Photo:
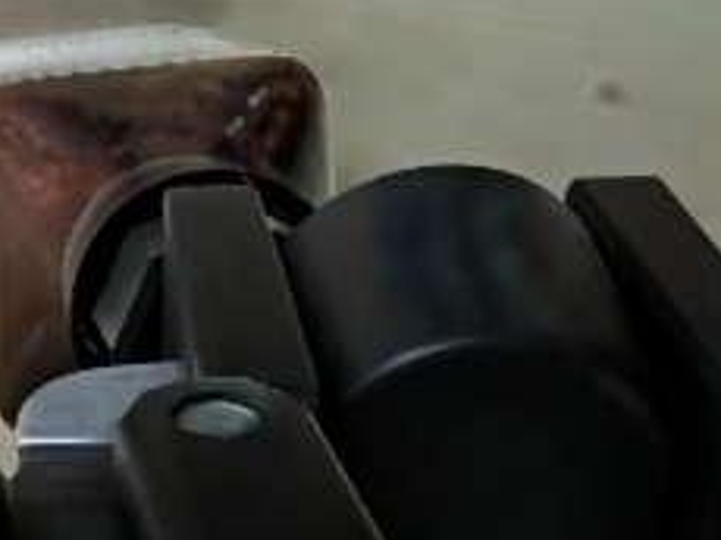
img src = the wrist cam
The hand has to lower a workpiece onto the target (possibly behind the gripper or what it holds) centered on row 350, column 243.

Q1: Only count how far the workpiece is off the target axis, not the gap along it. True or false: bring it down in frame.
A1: True

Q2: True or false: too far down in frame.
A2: False

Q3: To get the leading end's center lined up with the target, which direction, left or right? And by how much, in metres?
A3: left, 0.0112 m

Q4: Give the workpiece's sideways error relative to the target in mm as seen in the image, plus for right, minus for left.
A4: +11.2 mm

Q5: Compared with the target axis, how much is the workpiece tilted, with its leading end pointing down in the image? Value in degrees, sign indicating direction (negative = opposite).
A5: -27.9

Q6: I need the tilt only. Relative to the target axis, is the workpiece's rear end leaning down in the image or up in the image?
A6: down

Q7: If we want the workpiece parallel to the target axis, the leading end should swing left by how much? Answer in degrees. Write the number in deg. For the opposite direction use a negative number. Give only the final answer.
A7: 1.3

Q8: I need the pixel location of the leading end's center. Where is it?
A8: (427, 308)

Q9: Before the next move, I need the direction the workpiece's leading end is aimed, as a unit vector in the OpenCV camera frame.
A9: [-0.03, -0.59, 0.81]

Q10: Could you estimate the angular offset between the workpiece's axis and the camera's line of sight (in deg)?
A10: 40.3°

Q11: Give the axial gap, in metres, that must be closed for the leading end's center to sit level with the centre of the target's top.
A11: 0.0147 m

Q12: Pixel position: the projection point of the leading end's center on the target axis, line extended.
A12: (277, 390)

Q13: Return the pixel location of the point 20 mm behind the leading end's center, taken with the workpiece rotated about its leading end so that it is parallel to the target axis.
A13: (505, 363)

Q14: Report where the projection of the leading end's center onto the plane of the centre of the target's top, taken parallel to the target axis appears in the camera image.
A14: (381, 275)
